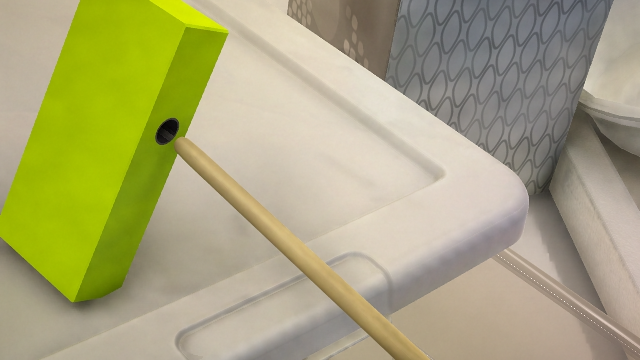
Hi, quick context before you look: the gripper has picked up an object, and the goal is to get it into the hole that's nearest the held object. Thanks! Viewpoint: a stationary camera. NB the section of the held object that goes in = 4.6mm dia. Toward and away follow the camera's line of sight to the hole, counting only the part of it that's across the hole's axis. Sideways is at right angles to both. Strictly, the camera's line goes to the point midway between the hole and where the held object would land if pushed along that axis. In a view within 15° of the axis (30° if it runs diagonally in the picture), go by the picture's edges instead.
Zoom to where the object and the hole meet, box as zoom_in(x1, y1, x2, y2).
zoom_in(140, 110, 260, 230)
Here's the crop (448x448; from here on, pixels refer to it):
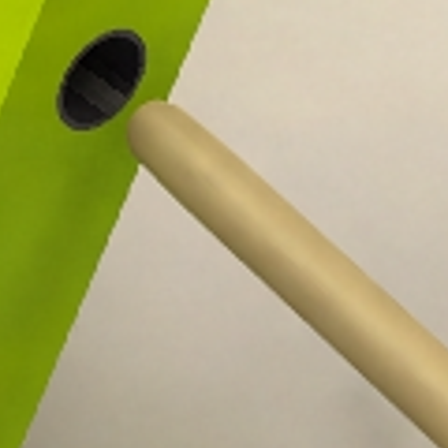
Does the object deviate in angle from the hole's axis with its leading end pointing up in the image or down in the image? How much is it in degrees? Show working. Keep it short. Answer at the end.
Leading end at [145, 121]
20 mm back along its center line: [352, 313]
If it were straight, that would be at [368, 284]
The difference has a component of 32.3 px down in the image
At about 16.8 px/mm, that's 32.3 / 16.8 = 1.9 mm
Its tail end leans asin(1.9 / 20) = 5° that way, so its leading end points up in the image
=> 5° up
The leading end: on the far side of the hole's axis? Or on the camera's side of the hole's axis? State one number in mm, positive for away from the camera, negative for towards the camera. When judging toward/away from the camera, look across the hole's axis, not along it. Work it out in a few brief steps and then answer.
Leading end at [145, 121], hole at [102, 80]
Gap along the axis ≈ 2.8 mm
Pushed straight in, it lands at [115, 99]
Its miss has a component of 22.3 px away from the camera
Scale that way ≈ 9.6 px/mm
Offset = 22.3 / 9.6 = 2.3 mm
=> 2.3
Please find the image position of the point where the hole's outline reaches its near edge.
[77, 61]
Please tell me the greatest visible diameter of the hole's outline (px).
101
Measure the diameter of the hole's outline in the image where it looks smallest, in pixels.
60
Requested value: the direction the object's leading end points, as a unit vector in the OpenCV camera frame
[-0.68, -0.59, 0.44]
